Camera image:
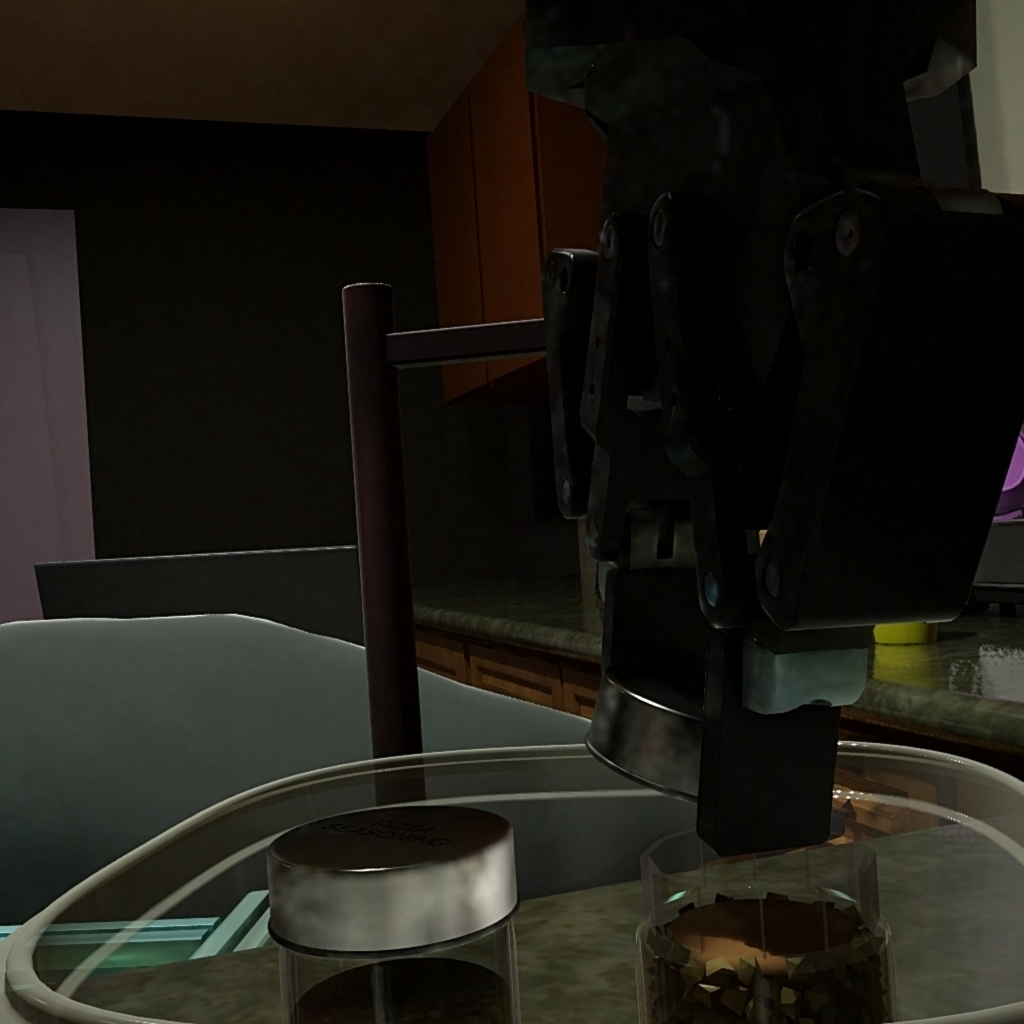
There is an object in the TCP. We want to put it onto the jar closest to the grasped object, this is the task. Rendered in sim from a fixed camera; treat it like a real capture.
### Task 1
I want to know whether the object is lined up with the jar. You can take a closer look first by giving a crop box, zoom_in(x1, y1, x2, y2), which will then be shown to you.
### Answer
zoom_in(520, 544, 1000, 1024)
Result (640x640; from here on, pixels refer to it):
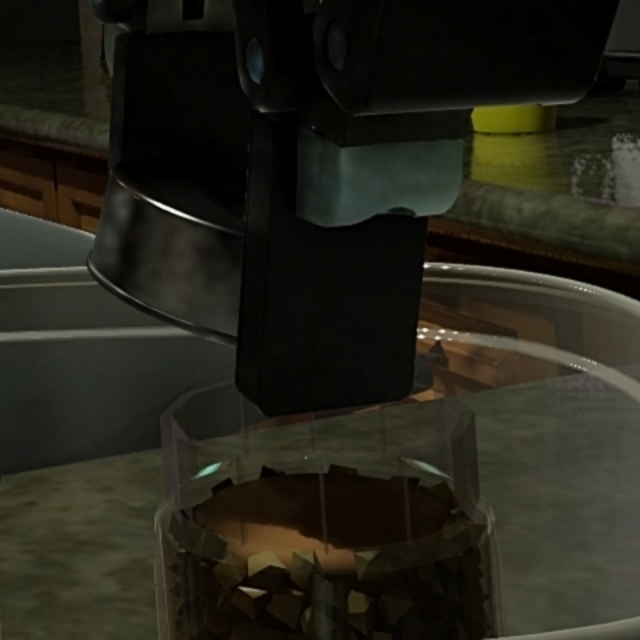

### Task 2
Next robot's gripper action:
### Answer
Tilt the object's tail end 17 degrees left and 4 degrees away from the camera, pivoting on its lower end. Shift the object 8.2 mm right and 22.9 mm towards the camera. Then guide it straight on.
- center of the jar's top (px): [313, 411]
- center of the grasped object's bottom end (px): [242, 302]
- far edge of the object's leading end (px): [245, 261]
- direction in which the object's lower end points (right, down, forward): [-0.21, 0.97, 0.10]
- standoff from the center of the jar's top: 8.7 mm
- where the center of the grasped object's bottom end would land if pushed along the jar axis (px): [246, 365]
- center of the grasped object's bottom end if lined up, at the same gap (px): [308, 340]
